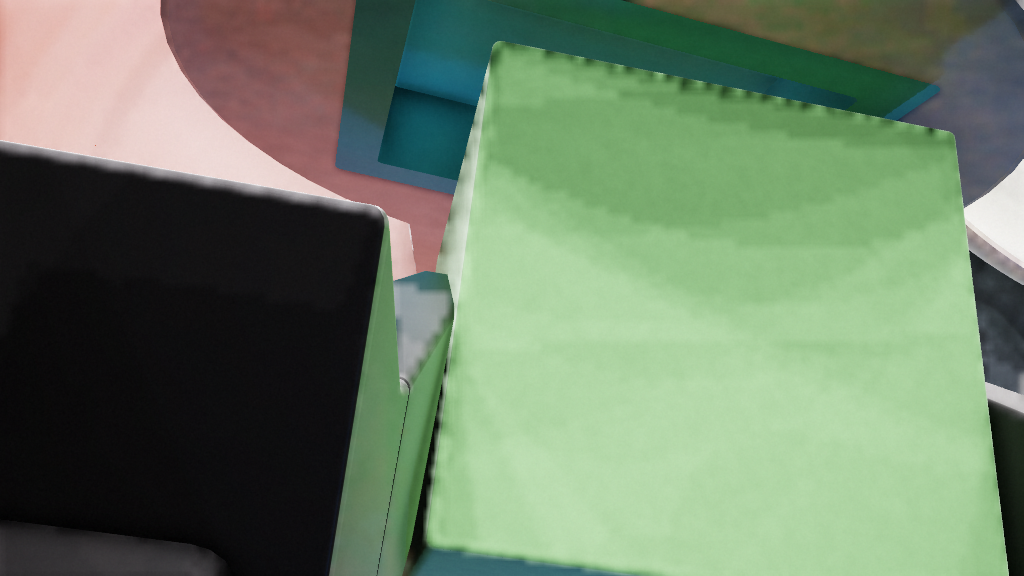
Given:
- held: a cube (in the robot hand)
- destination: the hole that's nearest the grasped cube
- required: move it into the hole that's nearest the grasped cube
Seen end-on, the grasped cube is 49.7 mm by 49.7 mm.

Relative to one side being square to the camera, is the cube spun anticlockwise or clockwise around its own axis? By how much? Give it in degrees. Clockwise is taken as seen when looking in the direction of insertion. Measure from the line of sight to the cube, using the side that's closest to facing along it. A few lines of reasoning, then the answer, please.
Across its leading end, its midline runs from (460, 167) to (841, 237)
Square to the camera, that would run from (461, 198) to (863, 208)
So it's rolled about 17° clockwise
Answer: Clockwise, 17°
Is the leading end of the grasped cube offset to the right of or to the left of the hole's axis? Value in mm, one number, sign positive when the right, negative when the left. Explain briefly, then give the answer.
Leading end at (656, 203), hole at (581, 135)
Gap along the axis ≈ 10.1 mm
Pushed straight in, it lands at (664, 130)
Its miss has a component of 81.8 px to the right
Scale that way ≈ 7.68 px/mm
Offset = 81.8 / 7.68 = 10.7 mm
Answer: 10.7
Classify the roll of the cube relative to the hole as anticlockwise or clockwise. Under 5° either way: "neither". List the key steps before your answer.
Across its leading end, its midline runs from (460, 167) to (841, 237)
Matched to the hole, that would run from (462, 160) to (835, 242)
So it's rolled about 3° anticlockwise
Answer: neither
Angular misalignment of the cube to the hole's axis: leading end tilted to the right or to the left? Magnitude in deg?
Left, 3°
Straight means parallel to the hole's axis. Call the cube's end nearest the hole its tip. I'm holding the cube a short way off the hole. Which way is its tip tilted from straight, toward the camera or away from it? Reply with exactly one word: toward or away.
away
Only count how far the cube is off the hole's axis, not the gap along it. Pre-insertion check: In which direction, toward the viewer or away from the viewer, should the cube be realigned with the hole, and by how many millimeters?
Away from the viewer, 4.3 mm
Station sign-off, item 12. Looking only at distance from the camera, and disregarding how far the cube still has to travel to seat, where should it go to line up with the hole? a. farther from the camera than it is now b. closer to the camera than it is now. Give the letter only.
a
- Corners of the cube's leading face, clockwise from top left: (494, 35), (957, 129), (761, 312), (437, 256)
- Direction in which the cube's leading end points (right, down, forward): [0.10, -0.90, 0.43]
